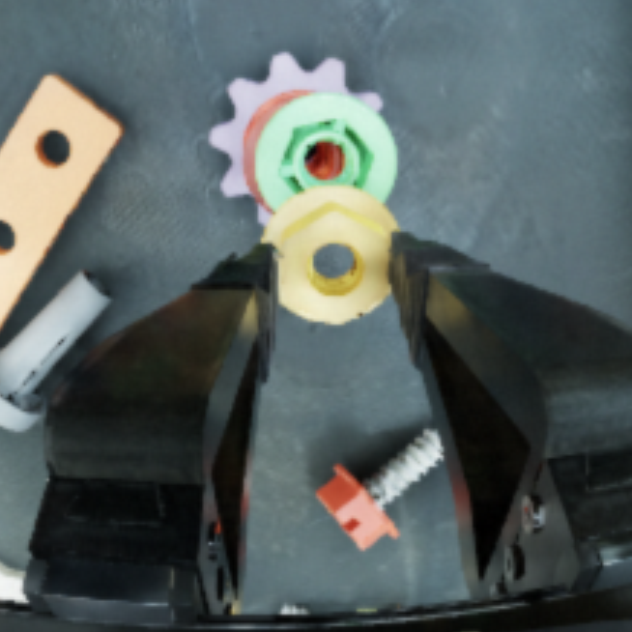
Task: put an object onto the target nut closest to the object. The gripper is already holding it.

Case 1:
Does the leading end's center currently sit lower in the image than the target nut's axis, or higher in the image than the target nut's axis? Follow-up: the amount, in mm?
21 mm lower

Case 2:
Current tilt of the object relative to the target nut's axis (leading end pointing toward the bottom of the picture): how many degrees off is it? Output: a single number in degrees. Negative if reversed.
0

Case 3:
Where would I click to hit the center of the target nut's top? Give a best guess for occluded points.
(326, 164)

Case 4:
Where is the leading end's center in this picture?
(331, 253)

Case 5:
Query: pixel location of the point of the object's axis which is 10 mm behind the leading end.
(334, 266)

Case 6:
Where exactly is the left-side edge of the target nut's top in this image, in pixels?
(254, 164)

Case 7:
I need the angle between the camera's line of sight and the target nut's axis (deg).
10

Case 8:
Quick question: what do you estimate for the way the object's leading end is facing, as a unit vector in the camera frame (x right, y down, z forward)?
[0.01, -0.19, 0.98]

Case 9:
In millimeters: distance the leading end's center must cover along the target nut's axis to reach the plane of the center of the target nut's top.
Hard to tell when looking along the axis: roughly 0 to 7 mm. A side view would help.

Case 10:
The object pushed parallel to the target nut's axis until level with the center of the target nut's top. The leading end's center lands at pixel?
(330, 249)

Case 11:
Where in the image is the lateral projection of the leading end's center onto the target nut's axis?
(327, 167)
